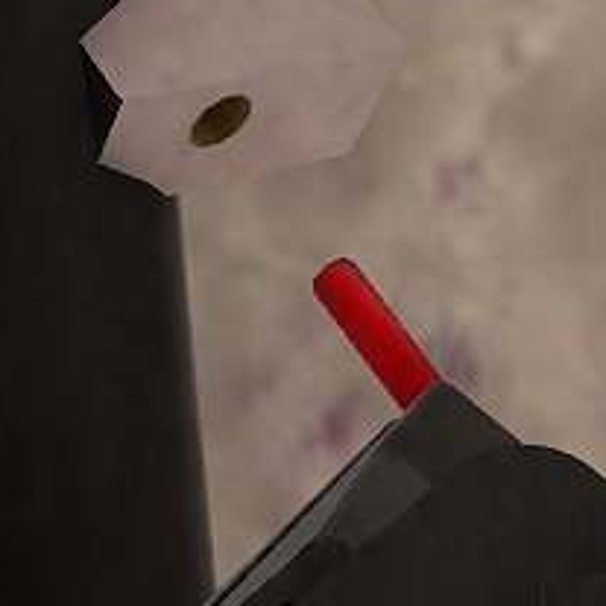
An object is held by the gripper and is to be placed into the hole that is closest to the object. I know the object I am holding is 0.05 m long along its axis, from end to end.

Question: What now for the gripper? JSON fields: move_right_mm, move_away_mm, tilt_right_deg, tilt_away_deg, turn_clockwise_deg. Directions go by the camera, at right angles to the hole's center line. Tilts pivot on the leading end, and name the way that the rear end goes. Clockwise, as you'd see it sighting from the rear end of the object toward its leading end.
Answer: {"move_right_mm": 0.2, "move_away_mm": -3.0, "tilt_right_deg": 0, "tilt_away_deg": -19, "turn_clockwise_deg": 0}
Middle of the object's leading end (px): (325, 265)
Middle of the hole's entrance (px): (221, 121)
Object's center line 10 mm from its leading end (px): (374, 331)
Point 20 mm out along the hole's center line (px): (304, 234)
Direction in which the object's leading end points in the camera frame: [-0.60, -0.78, 0.17]
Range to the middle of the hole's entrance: 20.1 cm
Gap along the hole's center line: 23.7 mm
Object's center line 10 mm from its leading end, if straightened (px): (370, 327)
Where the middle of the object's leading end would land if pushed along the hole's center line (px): (226, 131)
